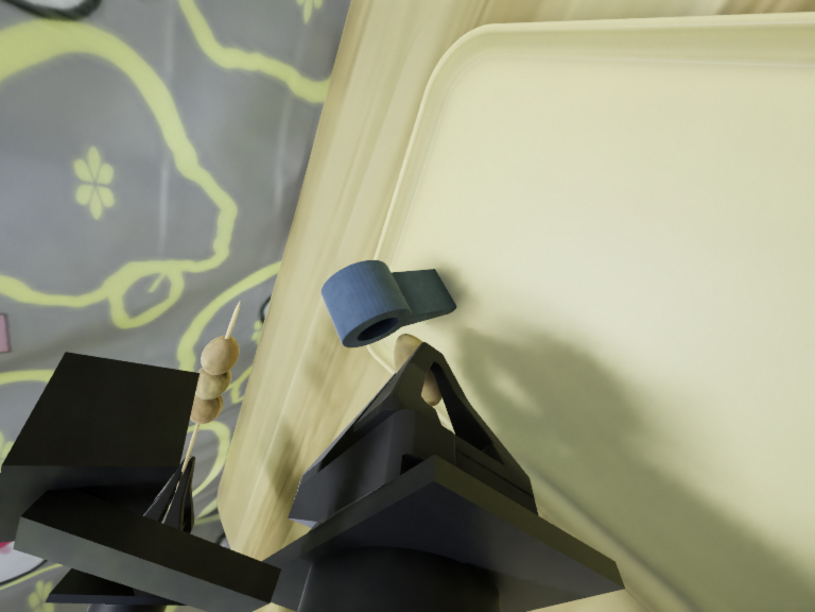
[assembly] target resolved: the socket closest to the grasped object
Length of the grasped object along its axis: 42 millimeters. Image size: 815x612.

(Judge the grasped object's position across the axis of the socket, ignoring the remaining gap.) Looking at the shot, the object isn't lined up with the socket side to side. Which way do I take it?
Left
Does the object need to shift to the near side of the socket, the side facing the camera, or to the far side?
near
